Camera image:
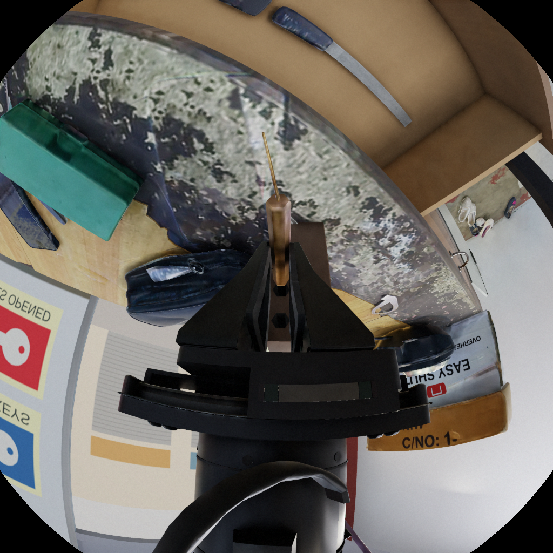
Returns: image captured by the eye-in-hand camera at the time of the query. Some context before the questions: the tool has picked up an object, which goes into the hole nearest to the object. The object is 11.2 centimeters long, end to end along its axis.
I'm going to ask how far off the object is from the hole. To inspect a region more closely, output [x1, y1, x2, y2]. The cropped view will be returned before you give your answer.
[230, 220, 330, 320]
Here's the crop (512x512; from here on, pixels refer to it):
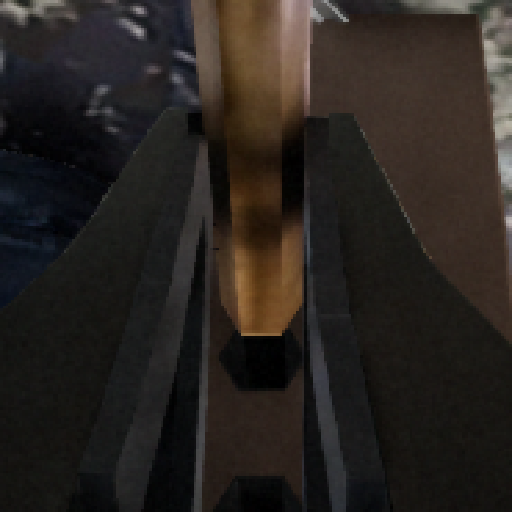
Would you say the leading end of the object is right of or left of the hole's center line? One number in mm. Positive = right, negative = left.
0
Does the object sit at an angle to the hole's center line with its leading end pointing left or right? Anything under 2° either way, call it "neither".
neither
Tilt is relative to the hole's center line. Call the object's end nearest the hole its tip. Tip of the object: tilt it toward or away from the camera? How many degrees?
Toward, 5°
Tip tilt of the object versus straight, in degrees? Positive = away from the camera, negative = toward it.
+5°
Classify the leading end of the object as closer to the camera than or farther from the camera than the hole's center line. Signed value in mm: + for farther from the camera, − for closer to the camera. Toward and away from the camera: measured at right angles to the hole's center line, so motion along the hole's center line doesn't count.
2
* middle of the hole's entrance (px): (262, 356)
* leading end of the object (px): (261, 307)
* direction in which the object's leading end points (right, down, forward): [0.04, 0.45, 0.89]
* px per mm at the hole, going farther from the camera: 6.0
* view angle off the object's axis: 26°
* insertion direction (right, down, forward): [0.06, 0.52, 0.85]
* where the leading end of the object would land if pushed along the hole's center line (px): (264, 342)
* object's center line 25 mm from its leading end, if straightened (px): (253, 203)
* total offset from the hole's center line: 2 mm
